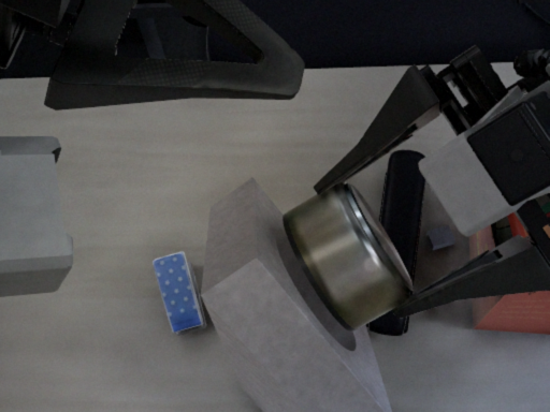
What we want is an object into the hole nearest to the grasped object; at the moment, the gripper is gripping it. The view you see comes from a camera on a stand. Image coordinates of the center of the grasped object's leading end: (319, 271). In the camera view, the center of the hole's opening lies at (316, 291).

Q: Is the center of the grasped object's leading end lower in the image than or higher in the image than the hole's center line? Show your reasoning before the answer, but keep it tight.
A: Leading end at (319, 271), hole at (316, 291)
Gap along the axis ≈ 6.4 mm
Pushed straight in, it lands at (309, 278)
Its miss has a component of 14.9 px up in the image
Scale that way ≈ 1.93 px/mm
Offset = 14.9 / 1.93 = 7.7 mm
=> Higher
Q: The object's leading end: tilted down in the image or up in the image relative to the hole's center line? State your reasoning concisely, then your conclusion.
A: Leading end at (319, 271)
30 mm back along its center line: (368, 242)
If it were straight, that would be at (366, 239)
The difference has a component of 3.6 px down in the image
At about 1.95 px/mm, that's 3.6 / 1.95 = 1.8 mm
Its rear end leans asin(1.8 / 30) = 3° that way, so its leading end points up in the image
=> Up
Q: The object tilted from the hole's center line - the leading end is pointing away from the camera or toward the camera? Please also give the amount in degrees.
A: 0 degrees
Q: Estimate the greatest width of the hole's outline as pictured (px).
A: 139 px
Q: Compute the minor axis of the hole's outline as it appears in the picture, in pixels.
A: 28 px
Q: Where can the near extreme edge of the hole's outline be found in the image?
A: (304, 300)
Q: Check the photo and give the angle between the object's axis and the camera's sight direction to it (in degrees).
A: 79 degrees
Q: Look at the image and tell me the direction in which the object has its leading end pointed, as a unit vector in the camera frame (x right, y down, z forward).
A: [-0.84, 0.51, 0.19]
